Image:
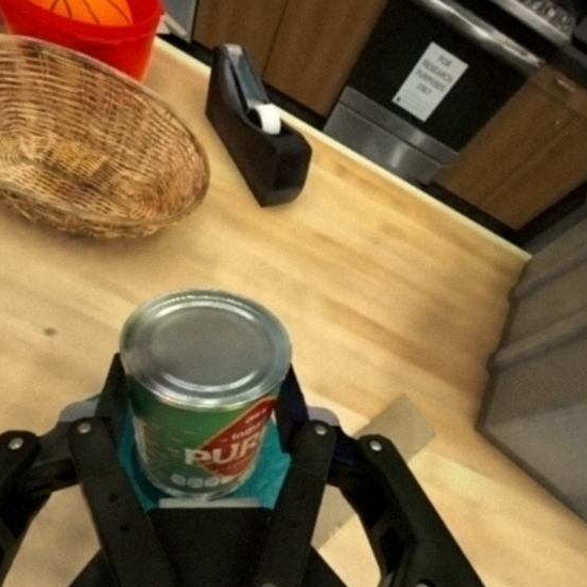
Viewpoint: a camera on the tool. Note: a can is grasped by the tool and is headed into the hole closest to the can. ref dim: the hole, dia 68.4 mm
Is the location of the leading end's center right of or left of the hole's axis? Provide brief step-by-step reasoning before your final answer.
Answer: Leading end at [199, 439], hole at [191, 450]
Gap along the axis ≈ 16.6 mm
Pushed straight in, it lands at [194, 444]
Its miss has a component of 2.0 px right
Scale that way ≈ 1.69 px/mm
Offset = 2.0 / 1.69 = 1.2 mm
Answer: right
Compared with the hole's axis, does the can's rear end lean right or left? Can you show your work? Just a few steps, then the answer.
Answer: Leading end at [199, 439]
50 mm back along its center line: [204, 380]
If it were straight, that would be at [223, 417]
The difference has a component of 17.6 px left
At about 2.25 px/mm, that's 17.6 / 2.25 = 7.8 mm
Its rear end leans asin(7.8 / 50) = 9° that way, so its leading end points right
Answer: left
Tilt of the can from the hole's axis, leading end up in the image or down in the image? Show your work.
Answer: Leading end at [199, 439]
50 mm back along its center line: [204, 380]
If it were straight, that would be at [223, 417]
The difference has a component of 37.9 px up in the image
At about 2.21 px/mm, that's 37.9 / 2.21 = 17.1 mm
Its rear end leans asin(17.1 / 50) = 20° that way, so its leading end points down in the image
Answer: down
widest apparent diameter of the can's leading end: 124 px
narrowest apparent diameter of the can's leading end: 109 px
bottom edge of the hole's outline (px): [188, 515]
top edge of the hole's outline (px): [194, 394]
